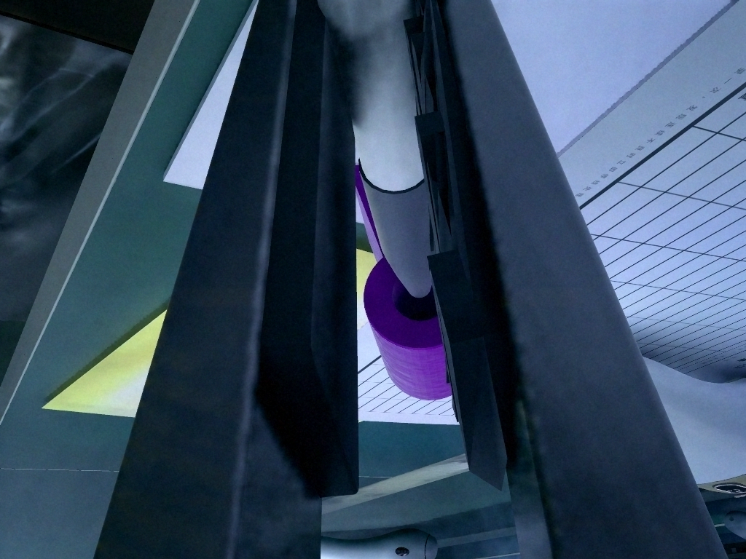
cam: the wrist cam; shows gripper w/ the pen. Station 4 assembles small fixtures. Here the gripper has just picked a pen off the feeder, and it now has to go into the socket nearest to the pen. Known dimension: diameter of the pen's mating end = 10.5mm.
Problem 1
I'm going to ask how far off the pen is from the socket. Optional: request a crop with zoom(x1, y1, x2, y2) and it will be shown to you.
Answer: zoom(340, 200, 500, 360)
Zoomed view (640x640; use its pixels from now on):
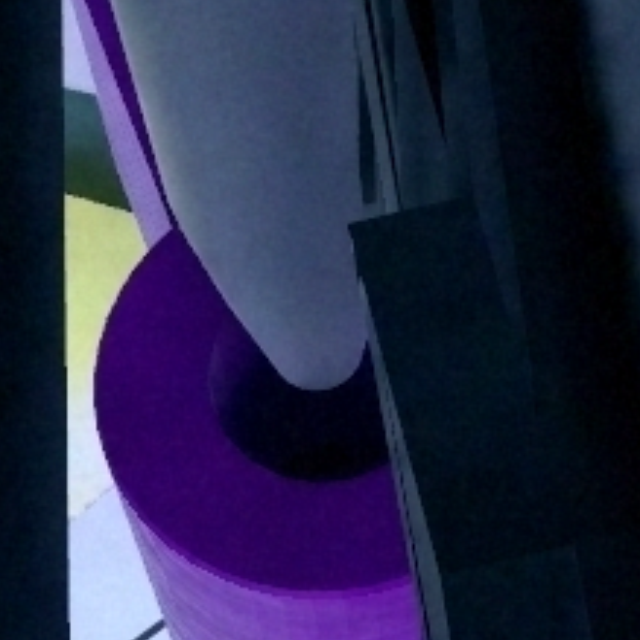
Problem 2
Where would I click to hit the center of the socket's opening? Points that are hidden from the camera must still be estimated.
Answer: [322, 374]
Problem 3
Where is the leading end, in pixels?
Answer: [317, 350]
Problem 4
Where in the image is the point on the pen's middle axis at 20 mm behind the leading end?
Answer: [287, 186]
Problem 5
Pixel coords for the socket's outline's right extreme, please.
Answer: [438, 356]
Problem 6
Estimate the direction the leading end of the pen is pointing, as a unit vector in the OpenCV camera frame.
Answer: [0.13, 0.37, 0.92]
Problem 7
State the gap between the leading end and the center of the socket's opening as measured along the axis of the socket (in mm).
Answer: 2.7
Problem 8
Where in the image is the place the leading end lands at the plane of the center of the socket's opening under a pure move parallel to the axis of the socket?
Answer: [320, 370]
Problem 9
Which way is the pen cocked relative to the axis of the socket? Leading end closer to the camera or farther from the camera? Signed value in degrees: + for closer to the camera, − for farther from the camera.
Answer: -2
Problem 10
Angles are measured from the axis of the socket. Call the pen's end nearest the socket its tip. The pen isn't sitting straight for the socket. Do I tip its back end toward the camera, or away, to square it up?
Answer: Away
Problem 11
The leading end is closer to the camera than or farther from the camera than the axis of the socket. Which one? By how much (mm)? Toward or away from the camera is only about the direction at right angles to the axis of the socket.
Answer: 0.2 mm farther
